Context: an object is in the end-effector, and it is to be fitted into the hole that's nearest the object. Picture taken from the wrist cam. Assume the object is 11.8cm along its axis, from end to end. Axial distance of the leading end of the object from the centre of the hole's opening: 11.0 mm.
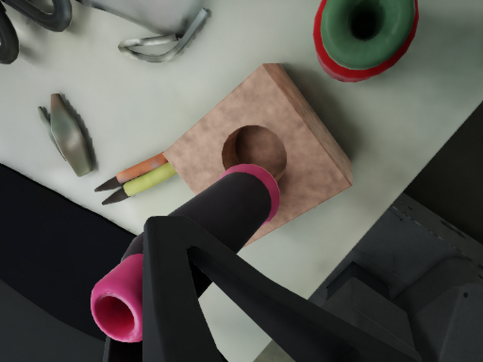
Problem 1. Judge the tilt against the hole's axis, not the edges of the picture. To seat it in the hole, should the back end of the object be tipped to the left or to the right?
right
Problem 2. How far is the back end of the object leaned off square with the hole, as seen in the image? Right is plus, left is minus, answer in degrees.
-2°
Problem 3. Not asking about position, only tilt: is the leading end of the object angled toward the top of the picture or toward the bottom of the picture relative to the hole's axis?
Down
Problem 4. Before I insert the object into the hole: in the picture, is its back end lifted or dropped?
Lifted
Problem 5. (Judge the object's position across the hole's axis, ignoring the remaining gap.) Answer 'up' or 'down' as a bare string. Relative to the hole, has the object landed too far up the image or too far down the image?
down
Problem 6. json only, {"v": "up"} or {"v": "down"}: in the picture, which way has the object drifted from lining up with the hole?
{"v": "down"}
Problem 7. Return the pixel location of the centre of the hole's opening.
(253,158)
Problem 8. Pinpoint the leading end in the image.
(247,195)
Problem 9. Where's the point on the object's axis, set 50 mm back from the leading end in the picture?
(213,226)
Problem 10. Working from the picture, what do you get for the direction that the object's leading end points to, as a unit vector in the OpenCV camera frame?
[0.33, -0.24, 0.91]
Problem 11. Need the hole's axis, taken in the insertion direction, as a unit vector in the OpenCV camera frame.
[0.31, -0.34, 0.89]
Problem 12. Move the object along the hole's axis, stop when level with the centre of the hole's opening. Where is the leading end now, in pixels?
(252,188)
